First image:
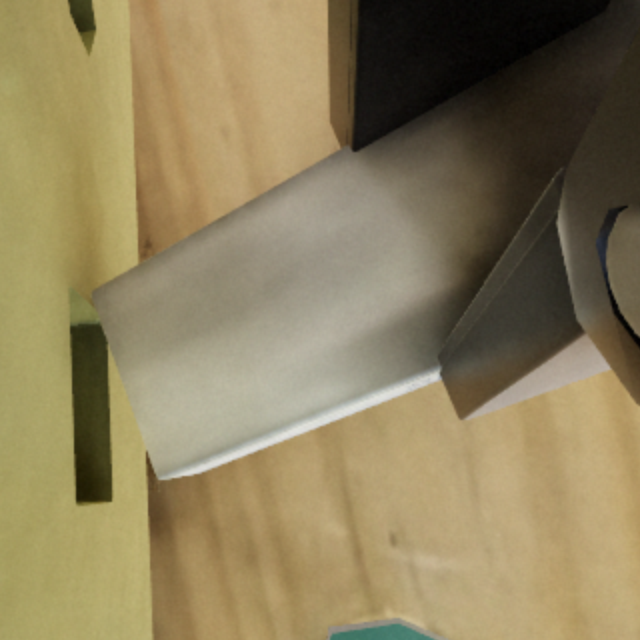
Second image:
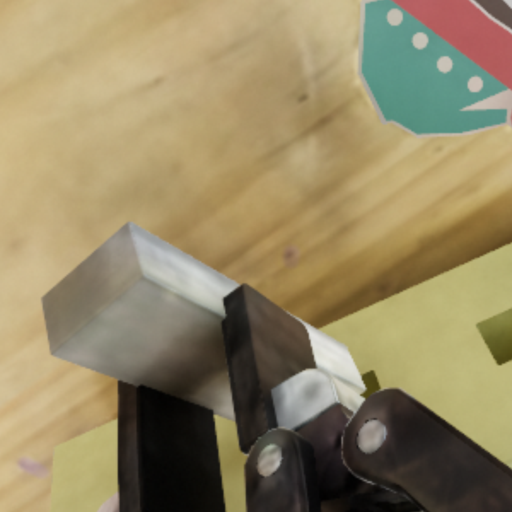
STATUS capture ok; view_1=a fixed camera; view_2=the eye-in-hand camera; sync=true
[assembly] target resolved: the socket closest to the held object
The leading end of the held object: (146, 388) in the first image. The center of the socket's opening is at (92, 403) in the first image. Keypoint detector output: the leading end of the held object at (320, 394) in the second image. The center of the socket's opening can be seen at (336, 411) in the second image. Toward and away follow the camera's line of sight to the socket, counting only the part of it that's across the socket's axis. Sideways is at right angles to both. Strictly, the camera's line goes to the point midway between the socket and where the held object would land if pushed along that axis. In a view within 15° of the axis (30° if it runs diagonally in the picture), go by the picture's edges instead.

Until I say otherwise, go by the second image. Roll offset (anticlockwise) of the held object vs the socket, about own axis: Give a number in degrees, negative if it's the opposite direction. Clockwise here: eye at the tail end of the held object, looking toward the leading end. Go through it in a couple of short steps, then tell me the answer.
Across its leading end, its midline runs from (285, 420) to (357, 367)
Matched to the socket, that would run from (284, 419) to (357, 368)
So it's rolled about 2° anticlockwise
Answer: 2

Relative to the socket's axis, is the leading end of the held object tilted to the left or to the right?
Right

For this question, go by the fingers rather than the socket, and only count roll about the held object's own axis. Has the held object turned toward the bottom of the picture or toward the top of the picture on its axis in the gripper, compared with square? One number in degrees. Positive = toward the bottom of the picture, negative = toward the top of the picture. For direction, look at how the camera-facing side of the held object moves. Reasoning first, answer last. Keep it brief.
Across its leading end, its midline runs from (285, 420) to (357, 367)
Square in the fingers, that would run from (284, 417) to (358, 369)
So it's rolled about 4° toward the top of the picture
Answer: -4

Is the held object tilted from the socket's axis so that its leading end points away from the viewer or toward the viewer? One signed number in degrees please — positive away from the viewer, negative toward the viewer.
10
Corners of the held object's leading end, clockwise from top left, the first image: (87, 291), (138, 312), (197, 474), (156, 482)
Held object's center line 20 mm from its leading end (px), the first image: (292, 320)
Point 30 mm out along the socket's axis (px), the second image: (293, 339)
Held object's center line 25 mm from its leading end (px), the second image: (260, 366)
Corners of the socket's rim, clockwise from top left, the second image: (285, 408), (373, 369), (390, 413), (297, 455)
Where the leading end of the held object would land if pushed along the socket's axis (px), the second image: (329, 409)
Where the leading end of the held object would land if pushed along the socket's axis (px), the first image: (95, 392)

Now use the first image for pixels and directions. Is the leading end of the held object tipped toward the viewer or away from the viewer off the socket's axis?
Away

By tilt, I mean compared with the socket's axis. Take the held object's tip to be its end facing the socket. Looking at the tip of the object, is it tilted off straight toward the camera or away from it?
Away
